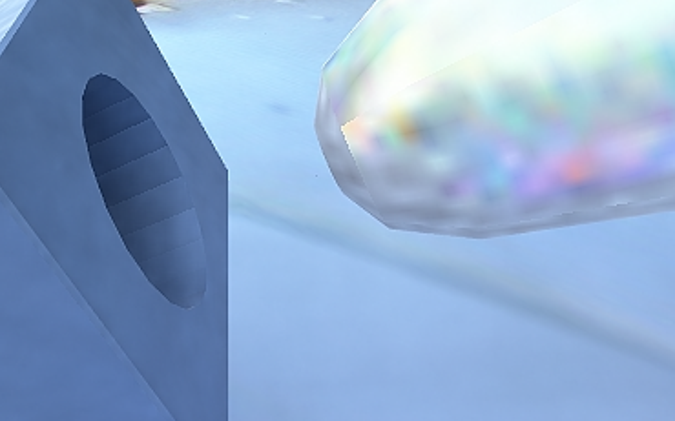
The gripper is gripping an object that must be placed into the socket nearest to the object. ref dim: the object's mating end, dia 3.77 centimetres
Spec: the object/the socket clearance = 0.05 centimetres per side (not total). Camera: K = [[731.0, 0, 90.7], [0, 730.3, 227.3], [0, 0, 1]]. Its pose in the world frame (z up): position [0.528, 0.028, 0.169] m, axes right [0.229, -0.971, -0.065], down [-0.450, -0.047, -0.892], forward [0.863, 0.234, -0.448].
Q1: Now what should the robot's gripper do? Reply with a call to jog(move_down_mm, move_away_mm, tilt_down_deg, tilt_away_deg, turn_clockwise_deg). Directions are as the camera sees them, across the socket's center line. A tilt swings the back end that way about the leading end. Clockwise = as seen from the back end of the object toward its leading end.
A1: jog(-6.0, -2.2, 1, 0, 0)
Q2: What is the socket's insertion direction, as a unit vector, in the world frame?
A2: [0.00, 0.90, -0.44]
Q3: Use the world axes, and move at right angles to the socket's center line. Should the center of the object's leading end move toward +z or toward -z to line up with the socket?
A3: +z
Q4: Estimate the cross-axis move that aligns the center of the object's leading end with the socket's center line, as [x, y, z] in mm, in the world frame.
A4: [0.0, 2.8, 5.8]
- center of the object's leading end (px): x=329, y=158
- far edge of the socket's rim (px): x=183, y=178
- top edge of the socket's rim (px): x=102, y=73
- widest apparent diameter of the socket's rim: 252 px
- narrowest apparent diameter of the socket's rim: 81 px
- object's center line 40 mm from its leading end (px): x=651, y=26
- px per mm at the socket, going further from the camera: 2.1
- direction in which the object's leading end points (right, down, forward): [-0.83, 0.36, 0.42]
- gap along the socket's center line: 26 mm
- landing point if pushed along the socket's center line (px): x=169, y=223
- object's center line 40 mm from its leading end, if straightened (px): x=651, y=29
